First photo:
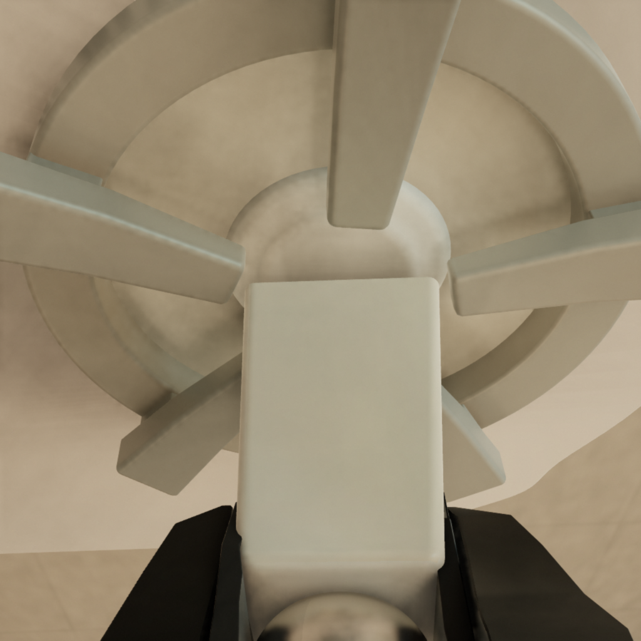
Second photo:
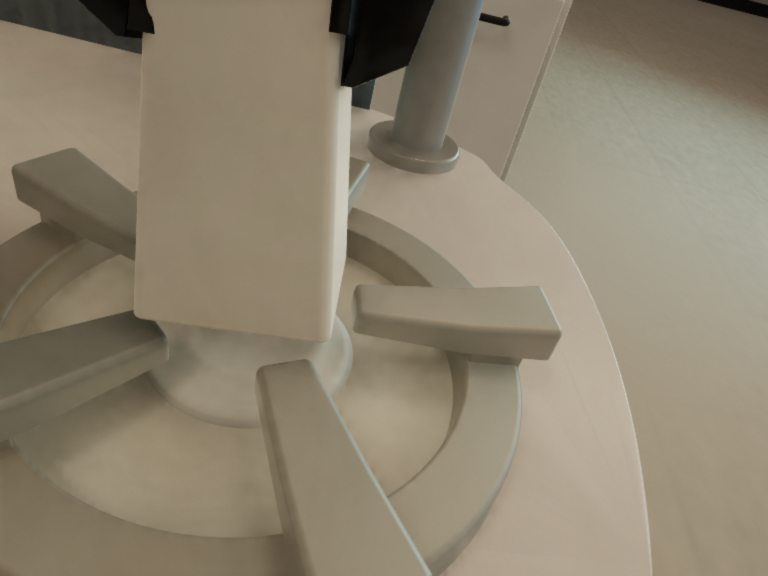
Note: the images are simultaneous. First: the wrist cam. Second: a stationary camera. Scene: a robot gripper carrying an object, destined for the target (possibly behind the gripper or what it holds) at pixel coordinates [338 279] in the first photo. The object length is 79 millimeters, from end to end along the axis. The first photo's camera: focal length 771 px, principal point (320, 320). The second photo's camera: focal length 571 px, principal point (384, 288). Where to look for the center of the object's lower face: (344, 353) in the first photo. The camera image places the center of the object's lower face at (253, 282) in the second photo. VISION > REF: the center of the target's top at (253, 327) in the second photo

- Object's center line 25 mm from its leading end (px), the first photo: (344, 445)
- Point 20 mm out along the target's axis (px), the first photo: (344, 347)
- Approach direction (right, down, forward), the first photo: [-0.04, -0.70, 0.72]
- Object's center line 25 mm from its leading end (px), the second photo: (256, 168)
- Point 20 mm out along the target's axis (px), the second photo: (258, 259)
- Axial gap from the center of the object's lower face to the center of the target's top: 17 mm
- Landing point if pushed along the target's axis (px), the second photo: (248, 341)
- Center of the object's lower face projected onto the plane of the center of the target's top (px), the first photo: (339, 295)
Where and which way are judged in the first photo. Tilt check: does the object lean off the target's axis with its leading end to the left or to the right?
Right
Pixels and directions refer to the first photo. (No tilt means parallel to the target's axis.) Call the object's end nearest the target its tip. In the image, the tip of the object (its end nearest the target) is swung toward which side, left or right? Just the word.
right
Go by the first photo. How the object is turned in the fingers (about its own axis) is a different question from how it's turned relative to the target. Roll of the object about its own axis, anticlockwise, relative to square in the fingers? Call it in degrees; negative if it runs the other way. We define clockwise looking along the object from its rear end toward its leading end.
1
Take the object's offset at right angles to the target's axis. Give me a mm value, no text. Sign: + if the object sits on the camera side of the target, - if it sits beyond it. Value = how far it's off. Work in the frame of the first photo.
-5
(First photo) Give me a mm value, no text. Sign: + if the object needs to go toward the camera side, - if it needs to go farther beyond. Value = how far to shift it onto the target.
5
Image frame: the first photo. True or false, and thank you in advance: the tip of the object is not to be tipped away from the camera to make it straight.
True
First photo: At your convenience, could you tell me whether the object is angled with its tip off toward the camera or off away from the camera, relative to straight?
Away
